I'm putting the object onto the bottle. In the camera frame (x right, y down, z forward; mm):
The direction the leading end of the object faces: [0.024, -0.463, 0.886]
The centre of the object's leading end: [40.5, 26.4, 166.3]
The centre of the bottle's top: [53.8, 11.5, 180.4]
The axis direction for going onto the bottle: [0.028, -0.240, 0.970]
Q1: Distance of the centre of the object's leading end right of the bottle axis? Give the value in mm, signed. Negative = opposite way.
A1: -12.8
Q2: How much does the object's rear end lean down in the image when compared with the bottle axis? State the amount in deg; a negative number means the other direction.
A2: 14
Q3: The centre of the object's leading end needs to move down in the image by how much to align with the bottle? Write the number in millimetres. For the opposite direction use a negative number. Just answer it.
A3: -11.1
